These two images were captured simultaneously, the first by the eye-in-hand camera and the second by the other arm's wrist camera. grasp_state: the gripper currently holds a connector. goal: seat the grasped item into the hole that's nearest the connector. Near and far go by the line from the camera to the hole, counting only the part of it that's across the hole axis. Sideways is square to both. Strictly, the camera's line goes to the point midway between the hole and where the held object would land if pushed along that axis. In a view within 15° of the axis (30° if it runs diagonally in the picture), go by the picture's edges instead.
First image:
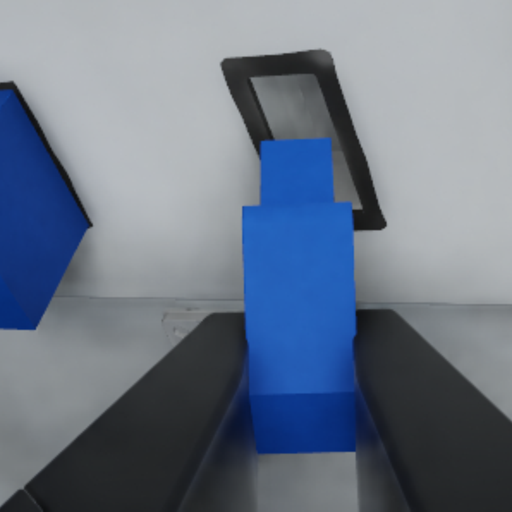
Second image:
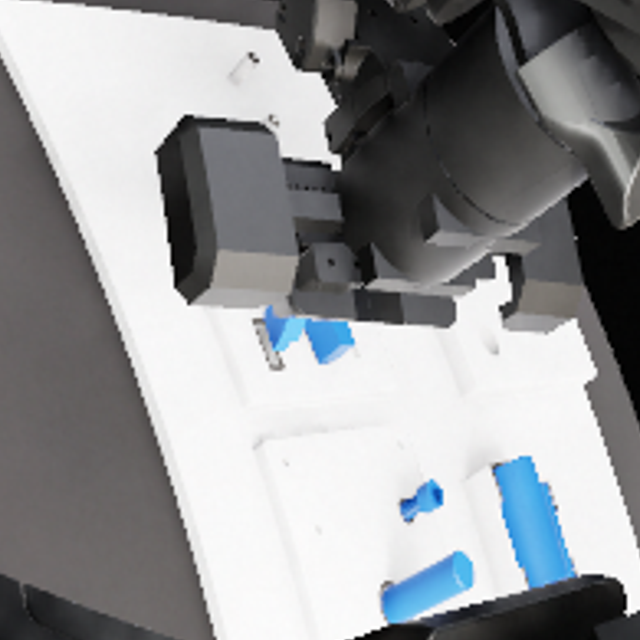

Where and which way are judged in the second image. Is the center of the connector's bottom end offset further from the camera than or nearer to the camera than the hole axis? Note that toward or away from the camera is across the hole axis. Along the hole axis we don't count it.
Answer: Further

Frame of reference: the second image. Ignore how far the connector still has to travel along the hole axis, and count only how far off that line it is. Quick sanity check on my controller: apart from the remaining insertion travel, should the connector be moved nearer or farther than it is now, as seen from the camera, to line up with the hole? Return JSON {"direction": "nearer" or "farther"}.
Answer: {"direction": "nearer"}

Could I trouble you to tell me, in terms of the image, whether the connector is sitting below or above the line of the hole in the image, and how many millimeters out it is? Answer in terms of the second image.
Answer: Above, 2 mm

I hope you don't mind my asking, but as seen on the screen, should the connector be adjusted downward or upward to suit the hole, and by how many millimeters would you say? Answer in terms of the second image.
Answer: Downward, 2 mm
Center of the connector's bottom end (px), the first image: [299, 203]

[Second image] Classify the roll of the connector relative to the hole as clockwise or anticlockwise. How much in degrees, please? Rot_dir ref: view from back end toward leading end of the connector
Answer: Clockwise, 15°

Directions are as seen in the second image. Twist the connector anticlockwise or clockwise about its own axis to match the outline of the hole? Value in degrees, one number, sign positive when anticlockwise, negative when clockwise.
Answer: 15
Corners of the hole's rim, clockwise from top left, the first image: [244, 76], [315, 72], [365, 215], [299, 215]
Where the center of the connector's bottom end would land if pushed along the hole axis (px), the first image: [312, 168]
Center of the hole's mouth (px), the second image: [268, 344]
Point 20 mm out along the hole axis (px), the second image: [297, 320]
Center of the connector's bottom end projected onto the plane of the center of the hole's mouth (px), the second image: [266, 338]
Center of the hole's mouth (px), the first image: [307, 148]
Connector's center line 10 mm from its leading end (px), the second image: [283, 319]
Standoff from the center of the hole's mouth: 5 mm

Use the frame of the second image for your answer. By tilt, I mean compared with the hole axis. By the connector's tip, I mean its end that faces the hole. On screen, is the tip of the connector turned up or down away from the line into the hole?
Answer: down
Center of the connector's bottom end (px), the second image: [273, 332]
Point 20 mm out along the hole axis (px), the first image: [251, 297]
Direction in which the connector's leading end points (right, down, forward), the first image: [0.01, -0.74, 0.67]

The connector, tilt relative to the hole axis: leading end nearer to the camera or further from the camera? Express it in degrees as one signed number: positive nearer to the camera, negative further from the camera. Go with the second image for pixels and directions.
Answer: -12

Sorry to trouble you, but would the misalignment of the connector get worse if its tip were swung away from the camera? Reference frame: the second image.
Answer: Yes

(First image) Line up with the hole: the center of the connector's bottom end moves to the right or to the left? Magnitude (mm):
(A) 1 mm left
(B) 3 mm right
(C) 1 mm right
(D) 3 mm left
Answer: A

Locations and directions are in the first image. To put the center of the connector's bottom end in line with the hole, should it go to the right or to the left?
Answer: Left

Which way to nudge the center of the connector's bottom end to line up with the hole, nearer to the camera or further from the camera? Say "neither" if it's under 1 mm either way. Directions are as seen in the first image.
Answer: Nearer

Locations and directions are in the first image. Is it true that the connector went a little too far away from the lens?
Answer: Yes
